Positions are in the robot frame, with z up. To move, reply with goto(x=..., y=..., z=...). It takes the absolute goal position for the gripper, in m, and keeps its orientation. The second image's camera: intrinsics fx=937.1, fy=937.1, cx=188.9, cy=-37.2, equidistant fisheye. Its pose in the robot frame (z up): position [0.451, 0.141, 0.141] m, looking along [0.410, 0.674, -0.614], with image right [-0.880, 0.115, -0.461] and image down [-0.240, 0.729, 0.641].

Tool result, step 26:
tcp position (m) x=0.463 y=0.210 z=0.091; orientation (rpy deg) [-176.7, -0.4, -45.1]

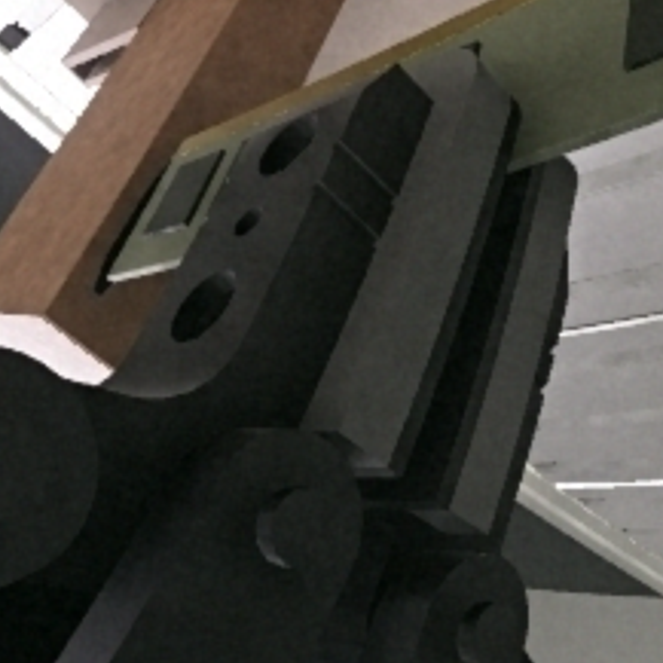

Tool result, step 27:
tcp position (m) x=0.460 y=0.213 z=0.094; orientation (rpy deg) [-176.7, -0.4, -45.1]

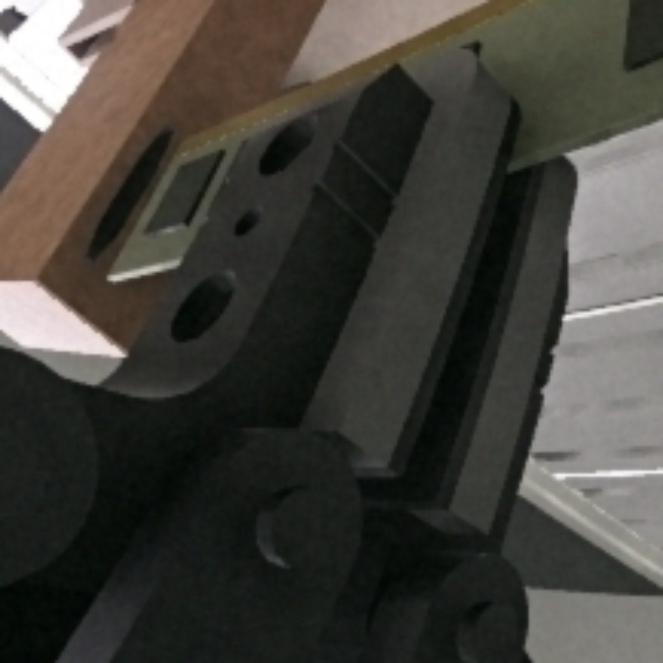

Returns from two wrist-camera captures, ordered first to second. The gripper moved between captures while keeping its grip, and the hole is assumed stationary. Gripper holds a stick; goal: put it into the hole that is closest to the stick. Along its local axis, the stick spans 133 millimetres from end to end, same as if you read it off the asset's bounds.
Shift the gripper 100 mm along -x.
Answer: goto(x=0.360, y=0.213, z=0.094)
